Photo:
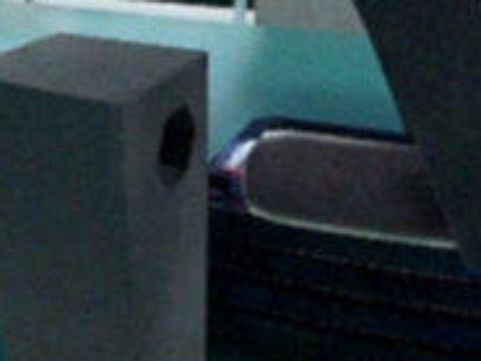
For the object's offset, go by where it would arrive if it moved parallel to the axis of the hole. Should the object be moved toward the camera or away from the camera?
away from the camera
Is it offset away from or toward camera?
Toward
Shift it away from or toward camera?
Away
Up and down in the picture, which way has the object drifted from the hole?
Down
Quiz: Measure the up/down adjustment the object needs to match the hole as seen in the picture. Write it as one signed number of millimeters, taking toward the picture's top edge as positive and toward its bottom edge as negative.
+1.1 mm
